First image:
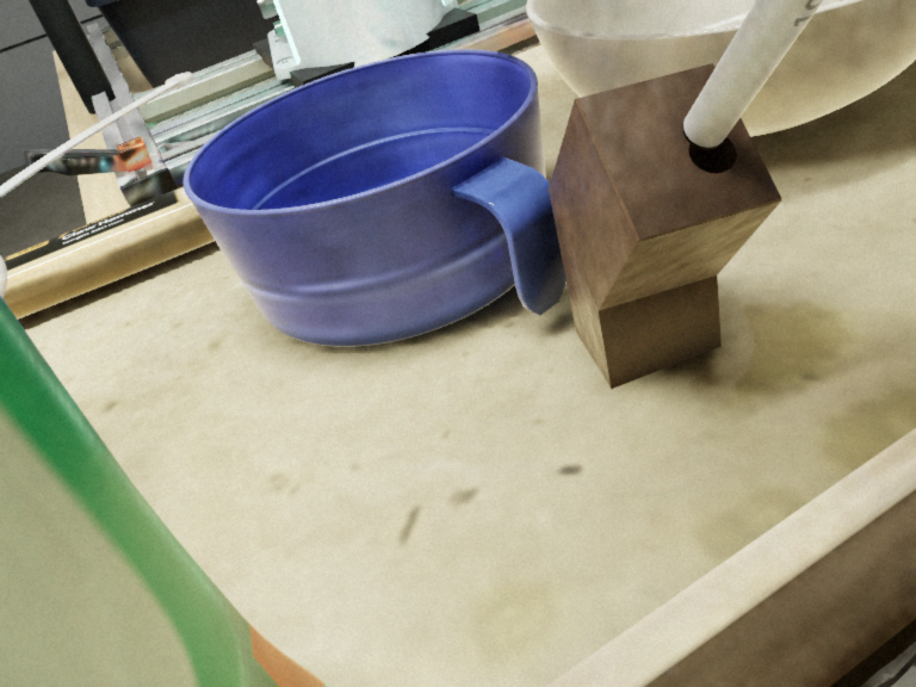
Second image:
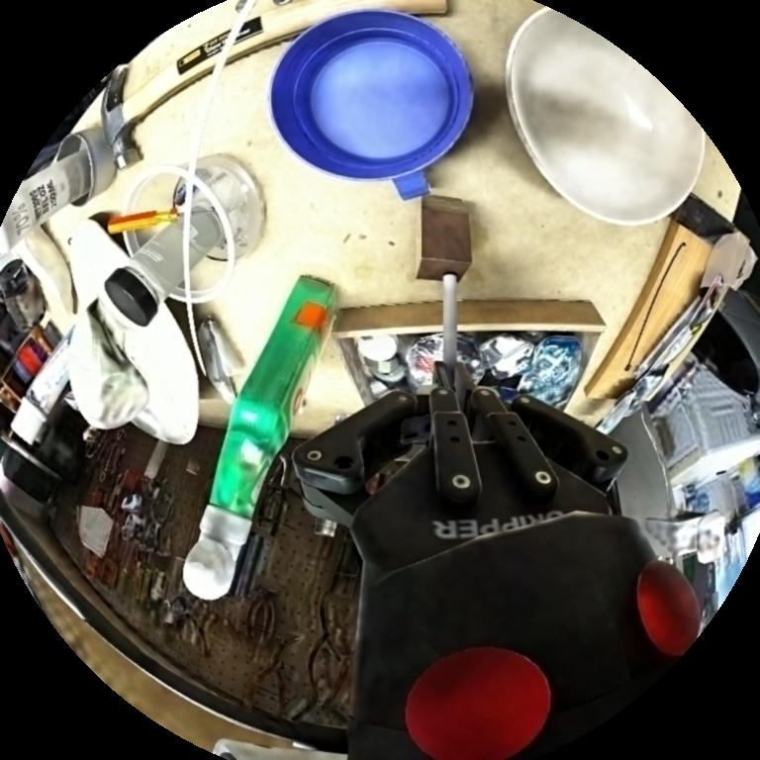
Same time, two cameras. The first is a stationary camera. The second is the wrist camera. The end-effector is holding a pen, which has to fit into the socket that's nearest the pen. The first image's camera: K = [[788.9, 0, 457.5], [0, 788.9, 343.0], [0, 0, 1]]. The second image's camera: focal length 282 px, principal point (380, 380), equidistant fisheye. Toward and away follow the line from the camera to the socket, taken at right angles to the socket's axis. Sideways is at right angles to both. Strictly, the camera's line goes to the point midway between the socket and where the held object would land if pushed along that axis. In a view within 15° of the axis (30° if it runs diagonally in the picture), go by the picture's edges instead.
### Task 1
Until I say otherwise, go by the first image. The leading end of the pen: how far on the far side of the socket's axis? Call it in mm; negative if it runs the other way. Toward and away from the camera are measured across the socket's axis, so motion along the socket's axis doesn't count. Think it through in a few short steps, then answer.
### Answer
The first image: leading end at (702, 132), socket at (712, 152)
The second image: leading end at (449, 275), socket at (450, 274)
Let g be the gap along the axis, d the offset away from the first image's camera, and s the offset to the right in the first image
s ≈ -3.5 mm
In the first image it looks 2.2 mm out along the axis: 0.61 g + 0.79 d + 0.01 s = 2.2
In the second image it looks 0.5 mm out along the axis: 0.92 g - 0.18 d + 0.35 s = 0.5
Solving: g = 2.1 mm, d = 1.2 mm
Final answer: +1.2
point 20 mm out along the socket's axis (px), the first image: (755, 84)
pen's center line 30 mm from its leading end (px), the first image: (775, 21)
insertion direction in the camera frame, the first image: [-0.04, 0.32, 0.95]
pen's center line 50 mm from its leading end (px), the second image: (449, 357)
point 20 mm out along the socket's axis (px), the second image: (450, 304)
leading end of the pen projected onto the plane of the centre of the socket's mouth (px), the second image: (449, 272)
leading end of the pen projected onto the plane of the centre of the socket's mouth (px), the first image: (698, 138)

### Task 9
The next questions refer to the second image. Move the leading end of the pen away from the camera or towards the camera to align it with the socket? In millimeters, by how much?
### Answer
away, 3.7 mm

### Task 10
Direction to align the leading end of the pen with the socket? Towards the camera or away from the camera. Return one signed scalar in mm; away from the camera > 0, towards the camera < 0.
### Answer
+3.7
